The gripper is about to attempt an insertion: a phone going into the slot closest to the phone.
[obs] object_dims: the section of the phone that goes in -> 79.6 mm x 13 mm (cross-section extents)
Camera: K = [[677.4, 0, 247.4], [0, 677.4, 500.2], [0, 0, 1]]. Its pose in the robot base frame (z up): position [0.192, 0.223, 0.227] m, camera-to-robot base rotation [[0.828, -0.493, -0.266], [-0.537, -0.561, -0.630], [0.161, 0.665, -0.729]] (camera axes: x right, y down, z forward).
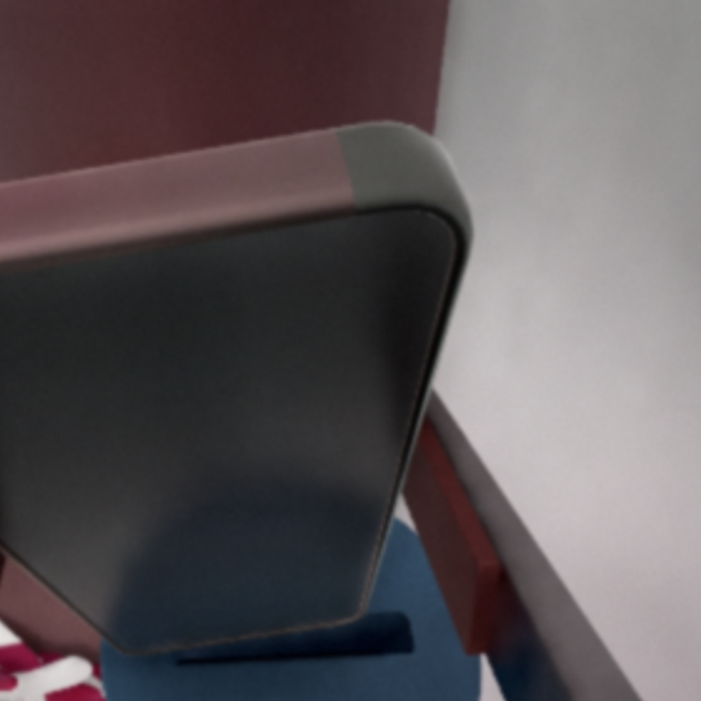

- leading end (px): x=241, y=622
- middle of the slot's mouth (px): x=292, y=637
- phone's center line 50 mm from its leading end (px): x=224, y=573
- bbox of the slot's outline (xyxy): [169, 611, 416, 665]
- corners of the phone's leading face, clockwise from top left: x=136, y=620, x=342, y=588, x=350, y=624, x=138, y=657
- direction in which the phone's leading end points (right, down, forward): [0.08, 0.42, 0.90]
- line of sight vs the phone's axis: 15°
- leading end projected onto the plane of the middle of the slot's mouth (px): x=240, y=629
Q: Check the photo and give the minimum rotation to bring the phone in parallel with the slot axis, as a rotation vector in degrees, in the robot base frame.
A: [-4, 5, -8]
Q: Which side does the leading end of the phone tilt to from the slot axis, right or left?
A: right
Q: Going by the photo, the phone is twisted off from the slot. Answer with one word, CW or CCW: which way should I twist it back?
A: CW
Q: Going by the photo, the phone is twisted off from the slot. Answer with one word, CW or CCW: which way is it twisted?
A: CCW
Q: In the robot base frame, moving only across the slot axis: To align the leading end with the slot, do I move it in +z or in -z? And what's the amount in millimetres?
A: +z, 5 mm
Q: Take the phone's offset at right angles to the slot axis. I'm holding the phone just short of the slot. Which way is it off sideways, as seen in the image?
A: Left.
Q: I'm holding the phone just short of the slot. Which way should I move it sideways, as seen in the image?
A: Right.
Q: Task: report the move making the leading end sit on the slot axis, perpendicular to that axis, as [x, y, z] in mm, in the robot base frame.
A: [13.2, -10.2, 4.8]
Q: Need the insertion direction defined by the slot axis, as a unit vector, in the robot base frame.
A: [-0.53, -0.81, -0.27]
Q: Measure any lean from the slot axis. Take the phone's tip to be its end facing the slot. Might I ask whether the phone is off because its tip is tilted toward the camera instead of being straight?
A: No
